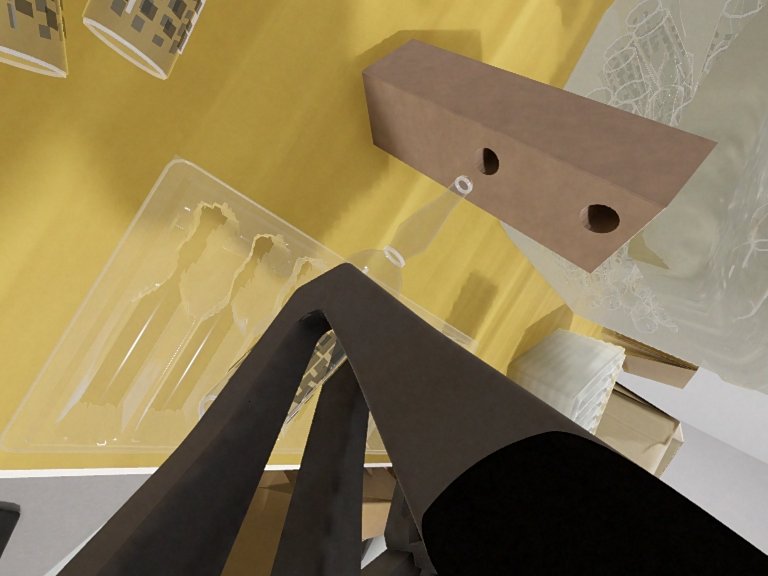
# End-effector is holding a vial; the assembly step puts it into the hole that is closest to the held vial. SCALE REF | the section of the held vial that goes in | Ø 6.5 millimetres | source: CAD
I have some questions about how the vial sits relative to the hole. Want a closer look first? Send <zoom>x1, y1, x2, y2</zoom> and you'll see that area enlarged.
<zoom>390, 80, 590, 280</zoom>
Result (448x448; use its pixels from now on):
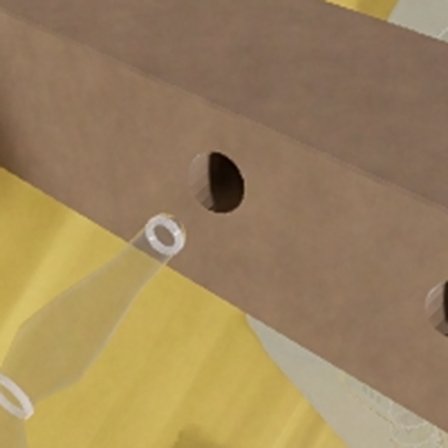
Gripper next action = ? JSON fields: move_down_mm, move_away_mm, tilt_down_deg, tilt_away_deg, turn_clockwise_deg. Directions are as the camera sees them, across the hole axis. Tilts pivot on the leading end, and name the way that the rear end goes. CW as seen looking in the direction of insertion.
{"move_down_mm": -0.5, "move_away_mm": 3.9, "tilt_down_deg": -4, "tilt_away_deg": -1, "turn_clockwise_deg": 0}
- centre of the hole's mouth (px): [215, 183]
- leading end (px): [178, 220]
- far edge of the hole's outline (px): [196, 200]
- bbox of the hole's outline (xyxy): [188, 151, 244, 213]
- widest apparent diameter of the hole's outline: 65 px
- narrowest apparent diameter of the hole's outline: 52 px
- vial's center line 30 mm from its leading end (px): [20, 383]
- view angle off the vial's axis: 50°
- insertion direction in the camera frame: [0.72, -0.66, 0.24]
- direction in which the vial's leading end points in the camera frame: [0.67, -0.71, 0.22]
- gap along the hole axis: 11.7 mm
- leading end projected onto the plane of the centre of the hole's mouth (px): [236, 170]
